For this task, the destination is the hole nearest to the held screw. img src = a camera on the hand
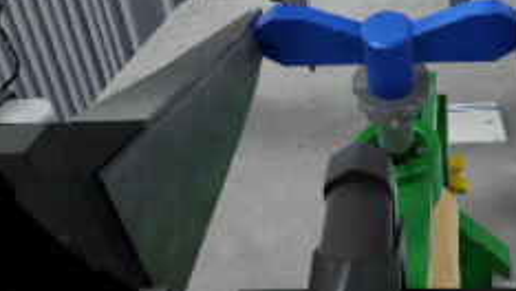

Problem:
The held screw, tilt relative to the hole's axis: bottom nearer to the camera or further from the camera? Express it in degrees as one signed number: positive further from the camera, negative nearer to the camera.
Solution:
15
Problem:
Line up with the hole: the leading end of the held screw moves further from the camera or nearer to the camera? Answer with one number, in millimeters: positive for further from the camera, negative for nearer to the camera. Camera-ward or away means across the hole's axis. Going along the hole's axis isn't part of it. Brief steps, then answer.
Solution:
Bottom at [396, 140], hole at [396, 143]
Gap along the axis ≈ 2.7 mm
Pushed straight in, it lands at [396, 147]
Its miss has a component of 4.0 px nearer to the camera
Scale that way ≈ 2.01 px/mm
Offset = 4.0 / 2.01 = 2.0 mm
Answer: 2.0
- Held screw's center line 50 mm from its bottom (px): [387, 32]
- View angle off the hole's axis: 50 deg
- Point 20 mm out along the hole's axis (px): [393, 94]
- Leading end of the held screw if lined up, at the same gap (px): [396, 136]
